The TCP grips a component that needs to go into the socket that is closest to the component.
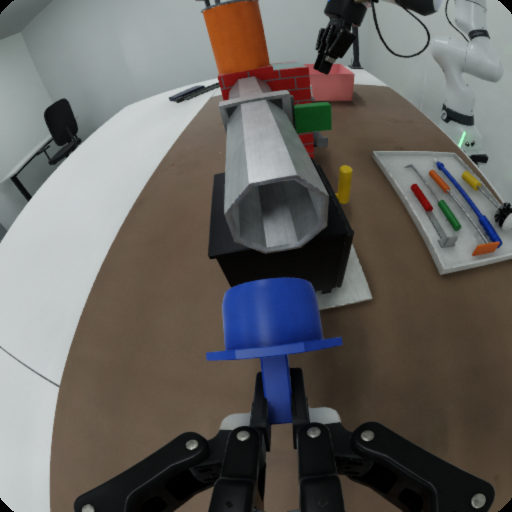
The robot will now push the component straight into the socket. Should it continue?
No. Swing the component's rear end 14° to the near side, pivoting on its leading end. Shift the component 12.0 mm right and 12.7 mm to the near side. Then slide it straight in.
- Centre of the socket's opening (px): (279, 220)
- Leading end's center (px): (268, 291)
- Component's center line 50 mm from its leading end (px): (279, 388)
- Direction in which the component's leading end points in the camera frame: [-0.10, -0.91, 0.39]
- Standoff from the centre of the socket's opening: 37.4 mm
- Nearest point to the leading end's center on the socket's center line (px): (290, 275)
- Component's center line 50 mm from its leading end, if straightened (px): (279, 388)
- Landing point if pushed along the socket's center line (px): (261, 237)
